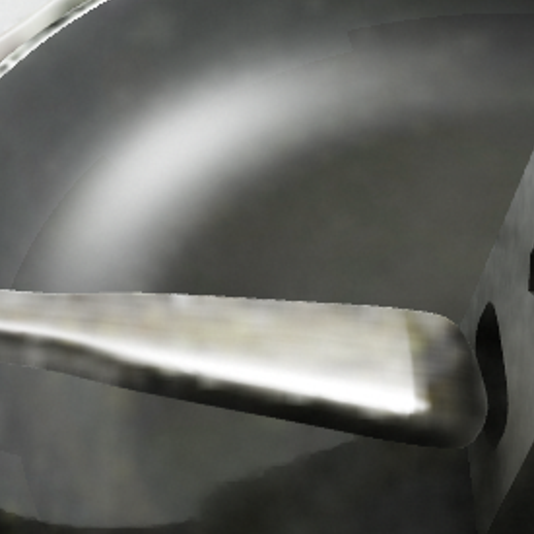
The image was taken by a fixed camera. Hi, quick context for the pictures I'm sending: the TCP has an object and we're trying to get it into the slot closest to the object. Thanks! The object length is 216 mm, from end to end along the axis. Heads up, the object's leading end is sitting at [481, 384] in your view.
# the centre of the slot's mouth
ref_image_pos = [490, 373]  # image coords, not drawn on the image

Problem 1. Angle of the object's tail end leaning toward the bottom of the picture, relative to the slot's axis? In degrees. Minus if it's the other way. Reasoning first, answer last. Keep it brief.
Leading end at [481, 384]
50 mm back along its center line: [133, 343]
If it were straight, that would be at [127, 336]
The difference has a component of 6.0 px toward the bottom of the picture
At about 7.67 px/mm, that's 6.0 / 7.67 = 0.8 mm
Its tail end leans asin(0.8 / 50) = 1° that way, so its leading end points toward the top of the picture
Answer: 1

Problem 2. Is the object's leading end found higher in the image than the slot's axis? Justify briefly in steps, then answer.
Leading end at [481, 384], slot at [490, 373]
Gap along the axis ≈ 0.8 mm
Pushed straight in, it lands at [485, 384]
Its miss has a component of 11.6 px toward the bottom of the picture
Scale that way ≈ 6.91 px/mm
Offset = 11.6 / 6.91 = 1.7 mm
Answer: No

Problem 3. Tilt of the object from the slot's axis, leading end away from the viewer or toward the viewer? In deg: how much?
Away, 9°

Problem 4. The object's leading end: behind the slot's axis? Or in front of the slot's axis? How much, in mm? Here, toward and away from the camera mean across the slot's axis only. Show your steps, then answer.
Leading end at [481, 384], slot at [490, 373]
Gap along the axis ≈ 0.8 mm
Pushed straight in, it lands at [485, 384]
Its miss has a component of 3.3 px away from the viewer
Scale that way ≈ 1.99 px/mm
Offset = 3.3 / 1.99 = 1.7 mm
Answer: Behind, 1.7 mm

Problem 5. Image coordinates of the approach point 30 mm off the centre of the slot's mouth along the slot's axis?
[284, 345]
